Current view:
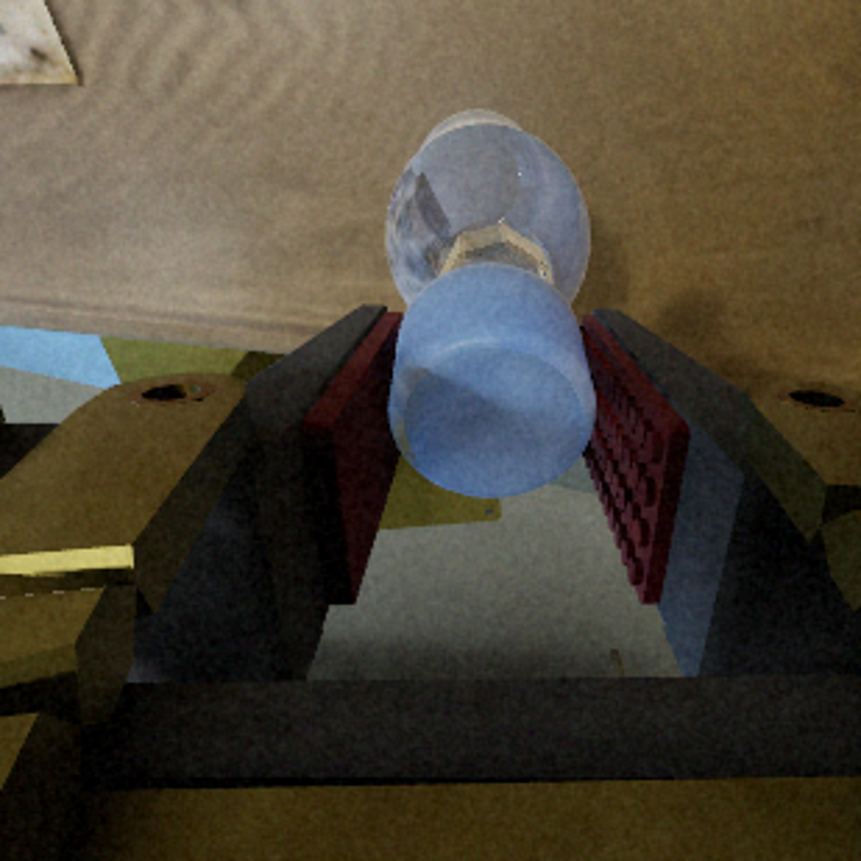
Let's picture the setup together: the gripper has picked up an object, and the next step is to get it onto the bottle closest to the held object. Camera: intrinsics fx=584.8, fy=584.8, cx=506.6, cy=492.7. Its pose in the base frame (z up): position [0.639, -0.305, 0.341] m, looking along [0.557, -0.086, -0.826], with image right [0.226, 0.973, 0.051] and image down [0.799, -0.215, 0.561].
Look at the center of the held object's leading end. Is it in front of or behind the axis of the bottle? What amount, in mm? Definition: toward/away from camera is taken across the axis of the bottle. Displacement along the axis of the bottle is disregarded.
0 mm

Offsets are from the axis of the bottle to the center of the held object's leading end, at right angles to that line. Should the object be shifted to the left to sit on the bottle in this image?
No

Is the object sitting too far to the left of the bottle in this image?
Yes

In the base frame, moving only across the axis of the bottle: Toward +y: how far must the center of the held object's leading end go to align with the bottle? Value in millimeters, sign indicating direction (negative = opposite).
2

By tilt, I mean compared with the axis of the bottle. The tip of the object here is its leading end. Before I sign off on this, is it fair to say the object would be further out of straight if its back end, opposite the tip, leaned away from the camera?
Yes

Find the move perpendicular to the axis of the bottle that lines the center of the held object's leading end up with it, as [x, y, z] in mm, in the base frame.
[0.7, 2.4, 0.0]

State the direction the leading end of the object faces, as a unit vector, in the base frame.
[-0.15, 0.04, -0.99]

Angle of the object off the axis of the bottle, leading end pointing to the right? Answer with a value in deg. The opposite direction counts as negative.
1

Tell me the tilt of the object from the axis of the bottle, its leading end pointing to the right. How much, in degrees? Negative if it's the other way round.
1

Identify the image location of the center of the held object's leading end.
(490, 351)

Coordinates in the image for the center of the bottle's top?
(498, 306)

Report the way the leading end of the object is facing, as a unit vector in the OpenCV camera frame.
[-0.04, -0.68, 0.73]

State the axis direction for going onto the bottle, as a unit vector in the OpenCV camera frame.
[-0.05, -0.56, 0.83]

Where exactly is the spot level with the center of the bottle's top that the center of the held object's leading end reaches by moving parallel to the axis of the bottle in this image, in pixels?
(486, 305)

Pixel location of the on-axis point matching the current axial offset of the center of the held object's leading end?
(504, 351)

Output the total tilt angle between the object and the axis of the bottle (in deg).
9 degrees
